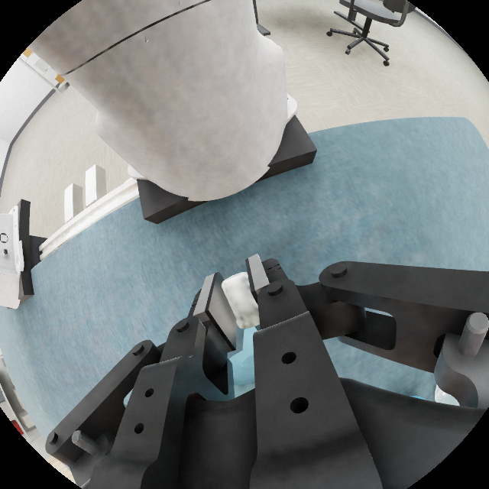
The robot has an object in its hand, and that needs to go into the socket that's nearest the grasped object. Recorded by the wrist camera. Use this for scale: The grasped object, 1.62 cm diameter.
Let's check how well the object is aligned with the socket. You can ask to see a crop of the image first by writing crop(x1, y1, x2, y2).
crop(180, 240, 350, 410)
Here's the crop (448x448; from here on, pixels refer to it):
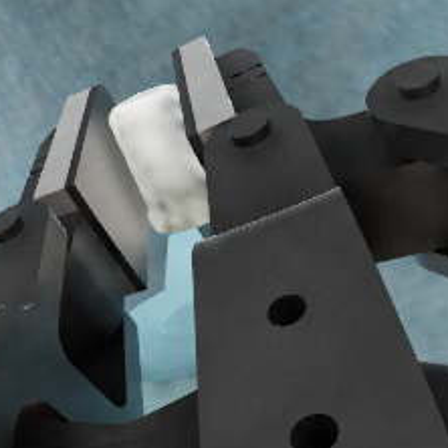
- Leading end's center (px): [194, 209]
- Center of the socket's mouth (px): [201, 312]
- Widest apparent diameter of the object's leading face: 89 px
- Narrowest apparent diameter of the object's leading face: 34 px
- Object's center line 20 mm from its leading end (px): [148, 113]
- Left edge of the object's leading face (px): [154, 228]
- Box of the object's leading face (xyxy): [153, 186, 235, 234]
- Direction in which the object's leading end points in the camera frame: [0.41, 0.91, 0.04]
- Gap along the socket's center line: 23.5 mm
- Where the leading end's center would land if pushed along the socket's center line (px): [243, 314]
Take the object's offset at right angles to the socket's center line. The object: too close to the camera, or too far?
Too close
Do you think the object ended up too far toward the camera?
Yes
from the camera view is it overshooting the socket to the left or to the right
to the right
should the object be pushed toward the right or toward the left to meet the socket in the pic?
toward the left
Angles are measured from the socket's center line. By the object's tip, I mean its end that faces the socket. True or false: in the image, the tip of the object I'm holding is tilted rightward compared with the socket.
True
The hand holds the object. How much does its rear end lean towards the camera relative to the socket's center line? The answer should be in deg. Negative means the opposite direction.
10
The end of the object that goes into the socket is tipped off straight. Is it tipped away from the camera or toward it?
away
